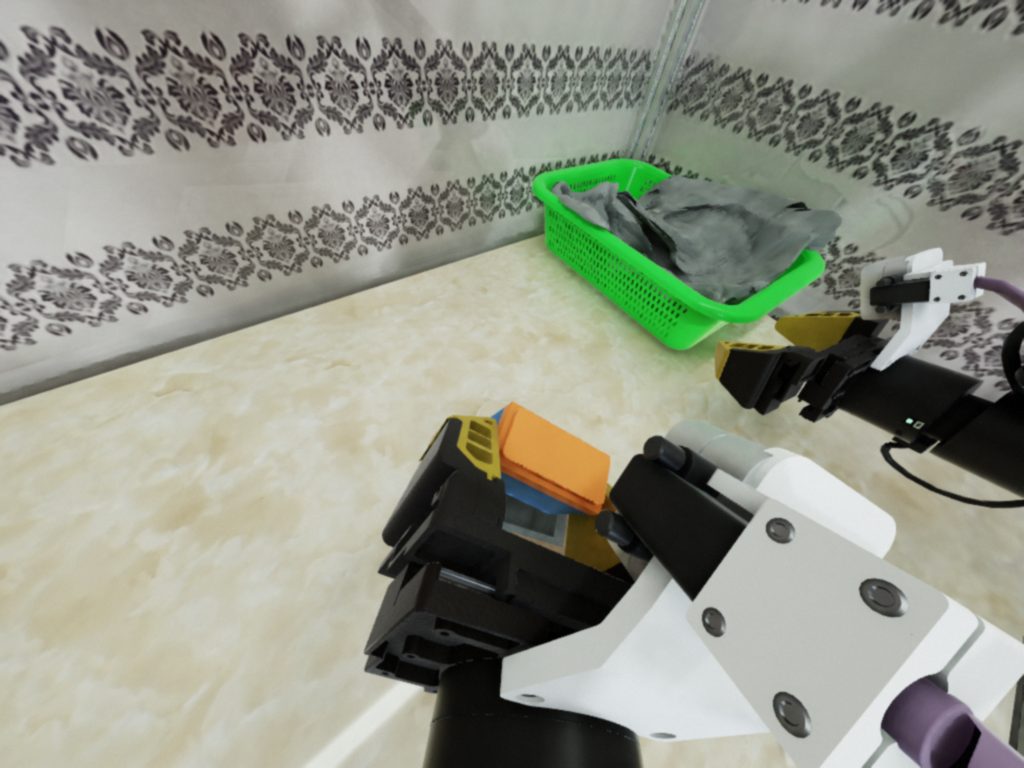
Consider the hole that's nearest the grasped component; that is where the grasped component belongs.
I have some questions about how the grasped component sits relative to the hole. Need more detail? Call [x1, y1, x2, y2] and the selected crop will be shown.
[390, 340, 630, 580]
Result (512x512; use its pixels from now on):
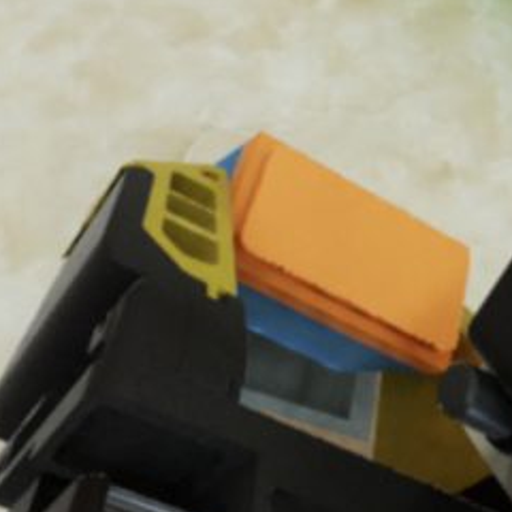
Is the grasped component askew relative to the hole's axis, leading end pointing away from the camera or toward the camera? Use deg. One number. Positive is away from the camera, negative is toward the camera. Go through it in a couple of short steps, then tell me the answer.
If it were straight, the grasped component would be seen about 27° from end-on
It's seen about 27° from end-on
Its back end leans 27 - 27 = 0°
=> 0
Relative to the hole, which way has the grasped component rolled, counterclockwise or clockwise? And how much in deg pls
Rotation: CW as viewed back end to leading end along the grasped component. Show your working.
Across its leading end, its midline runs from [247, 328] to [281, 226]
Matched to the hole, that would run from [252, 330] to [277, 224]
So it's rolled about 6° clockwise
=> Clockwise, 6 degrees
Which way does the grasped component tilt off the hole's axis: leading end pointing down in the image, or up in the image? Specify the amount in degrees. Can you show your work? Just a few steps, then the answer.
Leading end at [265, 275]
50 mm back along its center line: [359, 249]
If it were straight, that would be at [361, 251]
The difference has a component of 2.3 px up in the image
At about 4.48 px/mm, that's 2.3 / 4.48 = 0.5 mm
Its back end leans asin(0.5 / 50) = 1° that way, so its leading end points down in the image
=> Down, 1 degree
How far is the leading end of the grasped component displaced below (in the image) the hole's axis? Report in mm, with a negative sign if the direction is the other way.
-12.8
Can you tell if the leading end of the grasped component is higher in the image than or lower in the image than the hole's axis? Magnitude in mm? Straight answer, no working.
Higher, 12.8 mm
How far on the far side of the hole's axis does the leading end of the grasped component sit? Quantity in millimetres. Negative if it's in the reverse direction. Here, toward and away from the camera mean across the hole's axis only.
2.8
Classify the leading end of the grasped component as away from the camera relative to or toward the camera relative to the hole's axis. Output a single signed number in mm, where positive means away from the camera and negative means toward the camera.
2.8
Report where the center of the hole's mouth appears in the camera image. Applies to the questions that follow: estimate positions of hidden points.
[262, 322]
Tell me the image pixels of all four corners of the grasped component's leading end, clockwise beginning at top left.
[192, 179], [365, 270], [339, 371], [148, 281]
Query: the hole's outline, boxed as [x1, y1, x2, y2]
[132, 222, 368, 420]
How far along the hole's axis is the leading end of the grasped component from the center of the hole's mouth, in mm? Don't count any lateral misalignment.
1.4 mm
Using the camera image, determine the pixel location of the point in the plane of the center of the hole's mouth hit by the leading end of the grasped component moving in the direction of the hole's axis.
[263, 275]
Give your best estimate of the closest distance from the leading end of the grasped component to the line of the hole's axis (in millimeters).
13.1 mm
